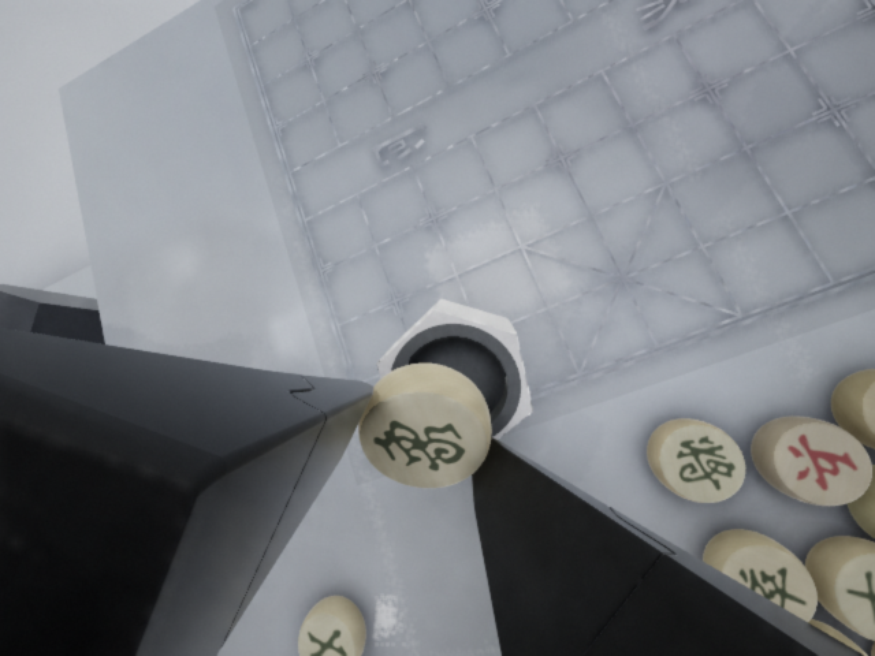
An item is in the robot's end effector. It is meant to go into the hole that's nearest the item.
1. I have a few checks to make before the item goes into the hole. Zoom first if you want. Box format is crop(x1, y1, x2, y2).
crop(290, 280, 580, 570)
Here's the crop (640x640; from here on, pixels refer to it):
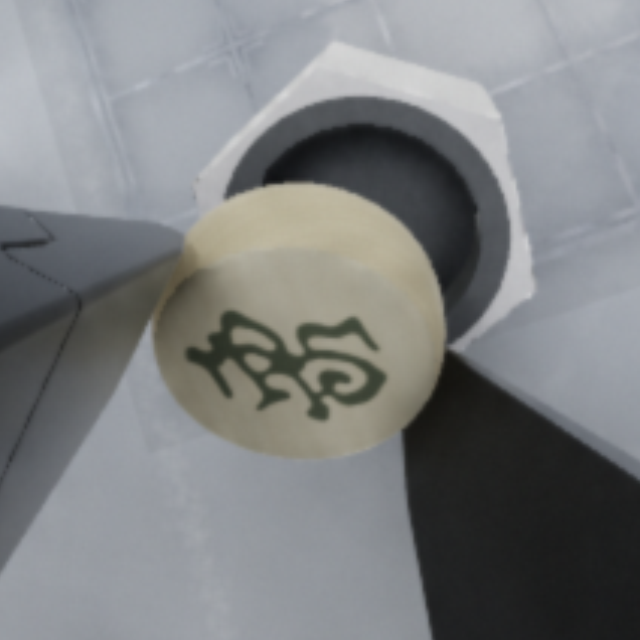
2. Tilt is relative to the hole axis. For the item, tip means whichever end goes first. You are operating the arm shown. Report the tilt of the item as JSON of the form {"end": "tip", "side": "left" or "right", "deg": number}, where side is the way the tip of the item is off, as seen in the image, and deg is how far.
{"end": "tip", "side": "left", "deg": 4}
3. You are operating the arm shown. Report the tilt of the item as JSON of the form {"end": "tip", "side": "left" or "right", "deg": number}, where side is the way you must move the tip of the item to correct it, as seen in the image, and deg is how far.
{"end": "tip", "side": "right", "deg": 4}
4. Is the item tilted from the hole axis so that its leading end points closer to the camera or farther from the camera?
closer
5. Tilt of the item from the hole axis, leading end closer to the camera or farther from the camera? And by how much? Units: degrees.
closer, 12 deg
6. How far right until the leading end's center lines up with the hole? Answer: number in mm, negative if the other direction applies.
6.8
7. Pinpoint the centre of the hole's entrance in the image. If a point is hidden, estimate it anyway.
[362, 238]
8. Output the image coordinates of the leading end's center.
[304, 289]
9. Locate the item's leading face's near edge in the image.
[327, 180]
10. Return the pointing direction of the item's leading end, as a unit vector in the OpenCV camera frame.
[0.07, -0.42, 0.90]
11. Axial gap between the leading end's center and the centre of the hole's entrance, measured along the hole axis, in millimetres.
19.8 mm
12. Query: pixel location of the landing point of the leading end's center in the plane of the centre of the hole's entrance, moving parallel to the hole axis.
[320, 232]
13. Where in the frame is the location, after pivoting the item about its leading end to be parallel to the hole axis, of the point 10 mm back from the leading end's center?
[293, 327]
